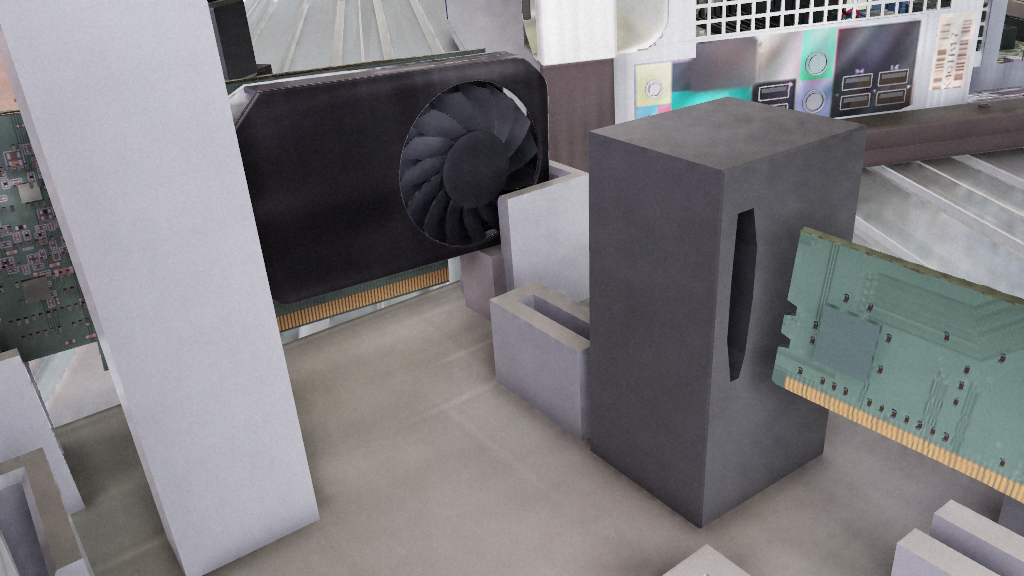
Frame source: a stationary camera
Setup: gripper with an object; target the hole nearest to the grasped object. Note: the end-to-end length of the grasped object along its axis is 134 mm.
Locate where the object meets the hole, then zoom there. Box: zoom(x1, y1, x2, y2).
zoom(574, 40, 1024, 490)
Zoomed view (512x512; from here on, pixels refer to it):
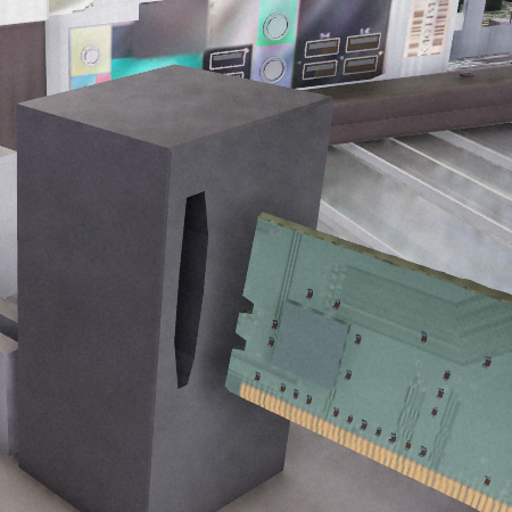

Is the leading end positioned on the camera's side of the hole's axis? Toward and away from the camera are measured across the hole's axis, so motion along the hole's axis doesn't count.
no

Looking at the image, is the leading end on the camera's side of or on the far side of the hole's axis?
far side

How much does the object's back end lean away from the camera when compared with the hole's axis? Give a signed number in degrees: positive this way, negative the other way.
+11

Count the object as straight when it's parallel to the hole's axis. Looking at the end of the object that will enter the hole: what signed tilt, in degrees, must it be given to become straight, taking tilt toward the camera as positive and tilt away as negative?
-11°
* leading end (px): (241, 305)
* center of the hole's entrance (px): (190, 294)
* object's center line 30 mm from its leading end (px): (444, 388)
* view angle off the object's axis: 69°
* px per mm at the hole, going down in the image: 6.4

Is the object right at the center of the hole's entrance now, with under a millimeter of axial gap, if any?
no
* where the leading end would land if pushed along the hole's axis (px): (203, 289)
